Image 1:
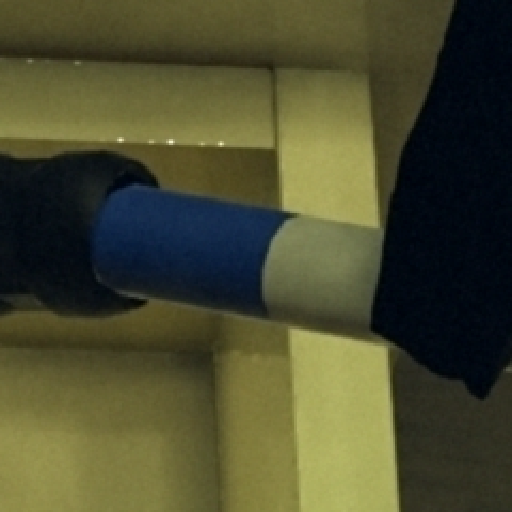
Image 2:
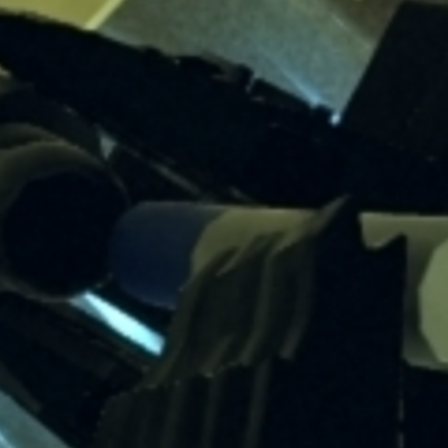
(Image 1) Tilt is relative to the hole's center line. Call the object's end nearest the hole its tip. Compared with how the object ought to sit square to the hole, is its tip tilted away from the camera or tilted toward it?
Away from the camera

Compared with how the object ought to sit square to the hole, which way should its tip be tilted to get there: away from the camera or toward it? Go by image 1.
Toward it

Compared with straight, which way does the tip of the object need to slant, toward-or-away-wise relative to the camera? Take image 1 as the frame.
Toward the camera

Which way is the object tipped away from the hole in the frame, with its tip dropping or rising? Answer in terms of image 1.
rising

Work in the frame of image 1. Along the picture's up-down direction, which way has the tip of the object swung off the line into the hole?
Upward

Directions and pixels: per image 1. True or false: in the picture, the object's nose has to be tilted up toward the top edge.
False

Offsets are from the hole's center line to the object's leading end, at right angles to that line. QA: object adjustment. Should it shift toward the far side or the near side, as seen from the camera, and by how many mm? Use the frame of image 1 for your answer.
Far side, 7 mm

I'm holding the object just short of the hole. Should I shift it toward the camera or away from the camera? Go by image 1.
I should shift it away from the camera.

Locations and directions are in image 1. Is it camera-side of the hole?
Yes.
